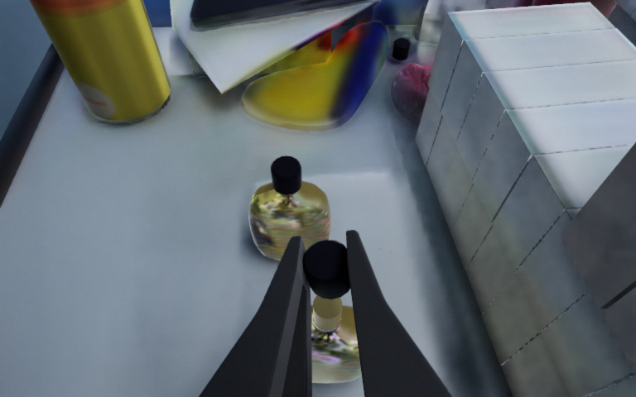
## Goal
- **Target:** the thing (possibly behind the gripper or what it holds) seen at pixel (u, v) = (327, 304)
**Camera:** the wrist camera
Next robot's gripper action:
Swing the gripped object's rear end 8° right and 3° to the far side, pivoting on its bottom. Move the gripped object 0.9 mm left and 3.6 mm to the far side. Then push it straight on.
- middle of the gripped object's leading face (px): (331, 278)
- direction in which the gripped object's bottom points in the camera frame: [0.15, 0.57, 0.81]
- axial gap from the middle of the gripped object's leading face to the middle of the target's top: 29.5 mm
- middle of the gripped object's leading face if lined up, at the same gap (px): (329, 268)
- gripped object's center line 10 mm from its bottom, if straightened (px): (332, 263)
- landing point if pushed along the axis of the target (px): (329, 313)
